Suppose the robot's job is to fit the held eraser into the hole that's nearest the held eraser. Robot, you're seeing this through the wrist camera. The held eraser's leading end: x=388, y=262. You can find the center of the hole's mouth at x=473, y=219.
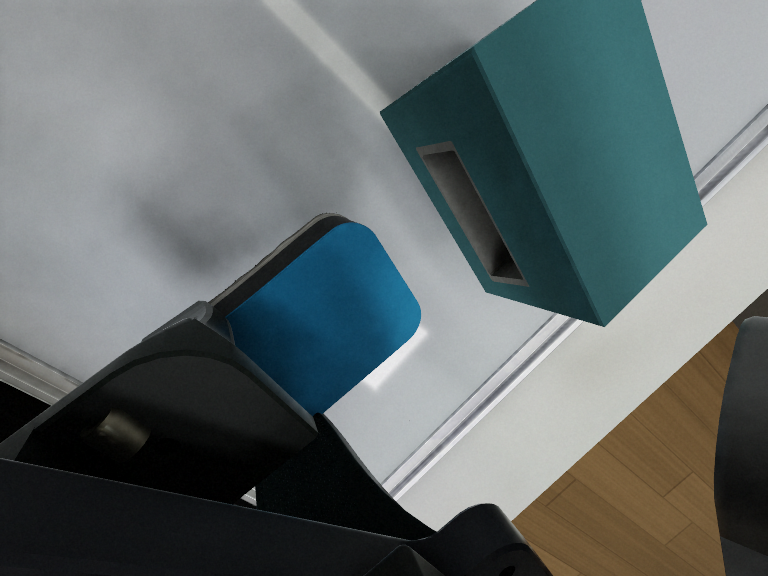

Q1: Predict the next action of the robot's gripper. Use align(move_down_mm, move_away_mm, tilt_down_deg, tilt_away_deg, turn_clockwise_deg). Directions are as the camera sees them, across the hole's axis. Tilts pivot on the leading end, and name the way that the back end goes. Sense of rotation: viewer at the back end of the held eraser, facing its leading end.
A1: align(7.3, -1.7, 0, -1, -10)
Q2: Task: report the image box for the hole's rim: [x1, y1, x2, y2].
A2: [422, 150, 521, 279]
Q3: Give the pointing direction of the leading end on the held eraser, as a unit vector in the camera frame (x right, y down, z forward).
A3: [0.76, -0.63, 0.17]
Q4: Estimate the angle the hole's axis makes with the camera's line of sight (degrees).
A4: 63°
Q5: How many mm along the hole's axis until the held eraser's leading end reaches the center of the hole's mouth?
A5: 33.5 mm
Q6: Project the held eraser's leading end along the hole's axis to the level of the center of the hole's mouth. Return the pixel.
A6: x=458, y=205
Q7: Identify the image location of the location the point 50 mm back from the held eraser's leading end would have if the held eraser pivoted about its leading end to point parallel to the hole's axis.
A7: x=269, y=360
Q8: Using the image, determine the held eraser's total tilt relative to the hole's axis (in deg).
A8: 1°
